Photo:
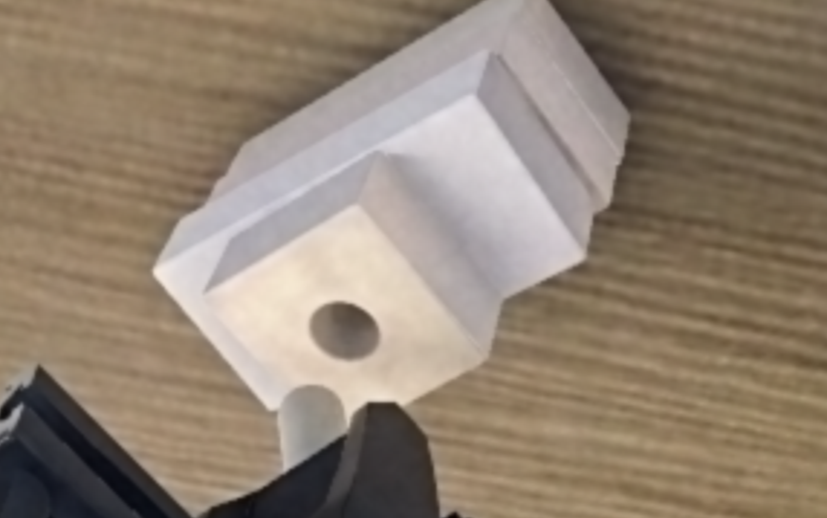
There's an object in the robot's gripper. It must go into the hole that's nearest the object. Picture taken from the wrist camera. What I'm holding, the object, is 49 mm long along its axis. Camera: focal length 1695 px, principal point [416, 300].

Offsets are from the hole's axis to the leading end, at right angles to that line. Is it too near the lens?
No

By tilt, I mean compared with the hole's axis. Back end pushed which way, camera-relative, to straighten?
Away from the camera.

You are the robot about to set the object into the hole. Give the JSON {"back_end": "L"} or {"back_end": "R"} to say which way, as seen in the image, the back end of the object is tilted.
{"back_end": "R"}

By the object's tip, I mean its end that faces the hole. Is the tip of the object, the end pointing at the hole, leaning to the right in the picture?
No

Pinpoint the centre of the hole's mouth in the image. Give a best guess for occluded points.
[344, 332]

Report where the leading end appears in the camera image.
[311, 414]

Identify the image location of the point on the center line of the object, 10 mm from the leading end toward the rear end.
[317, 449]

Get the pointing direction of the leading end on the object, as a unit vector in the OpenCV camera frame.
[-0.13, -0.38, 0.91]

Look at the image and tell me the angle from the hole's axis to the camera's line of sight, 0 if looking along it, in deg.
39°

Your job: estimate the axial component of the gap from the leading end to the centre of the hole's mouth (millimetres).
16.0 mm

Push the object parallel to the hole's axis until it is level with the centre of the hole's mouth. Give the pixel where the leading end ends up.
[338, 342]

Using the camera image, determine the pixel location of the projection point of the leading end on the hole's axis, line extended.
[317, 404]

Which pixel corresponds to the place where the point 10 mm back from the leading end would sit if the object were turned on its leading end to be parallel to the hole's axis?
[292, 463]
